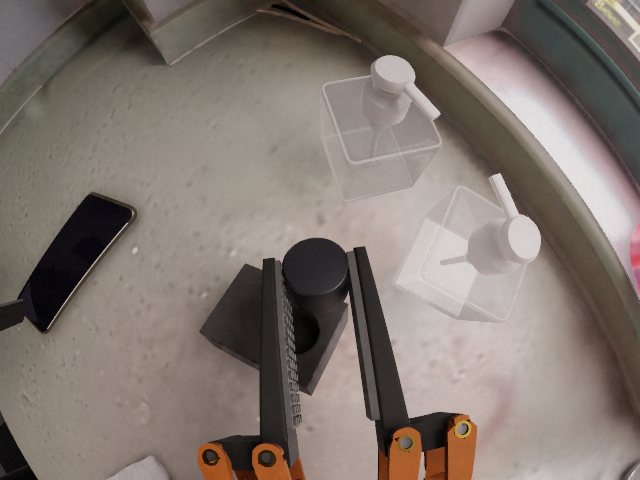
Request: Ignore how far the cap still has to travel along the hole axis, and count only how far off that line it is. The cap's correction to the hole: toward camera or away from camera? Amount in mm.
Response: Toward camera, 2.4 mm.
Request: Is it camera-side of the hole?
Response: No.
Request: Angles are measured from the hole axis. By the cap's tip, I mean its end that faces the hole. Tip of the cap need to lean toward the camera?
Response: Yes
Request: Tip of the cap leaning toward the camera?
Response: No
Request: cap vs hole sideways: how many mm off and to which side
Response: 16.5 mm, right
